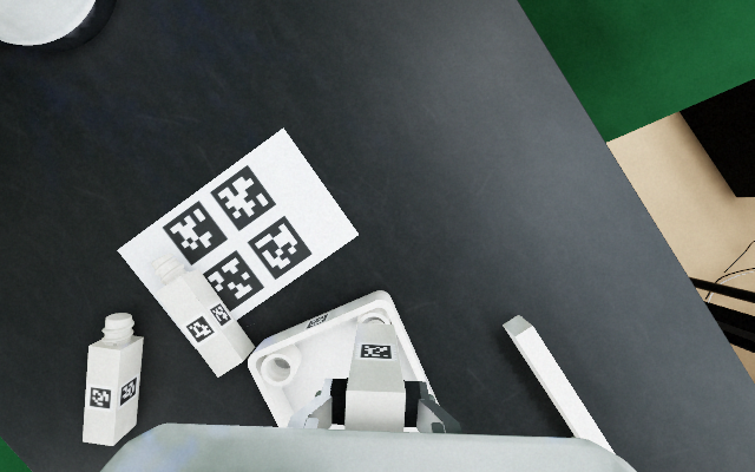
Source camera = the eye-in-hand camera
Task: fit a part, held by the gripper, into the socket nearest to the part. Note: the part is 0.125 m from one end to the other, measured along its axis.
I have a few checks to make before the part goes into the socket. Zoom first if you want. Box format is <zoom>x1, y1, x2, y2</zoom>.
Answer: <zoom>310, 250, 430, 370</zoom>
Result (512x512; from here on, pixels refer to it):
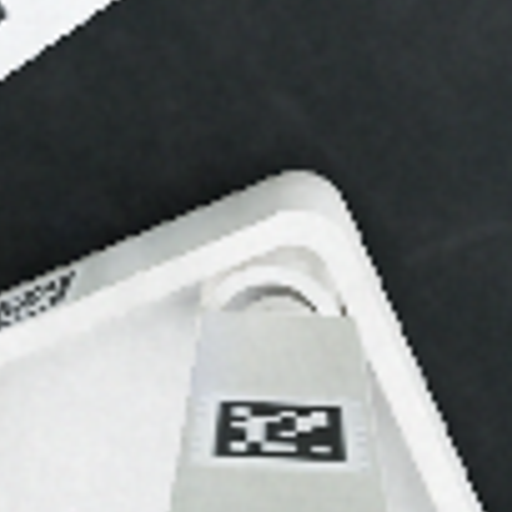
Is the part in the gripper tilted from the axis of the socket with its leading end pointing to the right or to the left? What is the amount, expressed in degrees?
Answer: 0 degrees
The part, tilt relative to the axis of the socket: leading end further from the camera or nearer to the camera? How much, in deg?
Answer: Further, 3 degrees
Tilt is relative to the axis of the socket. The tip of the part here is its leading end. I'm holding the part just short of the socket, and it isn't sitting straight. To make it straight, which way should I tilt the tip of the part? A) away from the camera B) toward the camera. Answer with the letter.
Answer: B
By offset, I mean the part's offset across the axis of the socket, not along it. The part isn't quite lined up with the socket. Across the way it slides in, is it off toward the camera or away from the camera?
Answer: toward
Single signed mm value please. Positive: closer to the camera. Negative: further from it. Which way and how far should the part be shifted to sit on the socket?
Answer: -3.3
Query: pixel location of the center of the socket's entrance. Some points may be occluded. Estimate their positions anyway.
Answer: (269, 336)
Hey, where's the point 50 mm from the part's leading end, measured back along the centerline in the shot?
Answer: (276, 444)
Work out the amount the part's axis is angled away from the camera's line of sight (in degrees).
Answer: 20 degrees
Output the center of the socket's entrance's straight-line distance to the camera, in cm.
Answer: 30.7 cm
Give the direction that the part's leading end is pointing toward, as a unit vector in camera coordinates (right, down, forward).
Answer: [0.00, -0.06, 1.00]
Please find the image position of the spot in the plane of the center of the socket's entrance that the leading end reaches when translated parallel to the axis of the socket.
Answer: (277, 321)
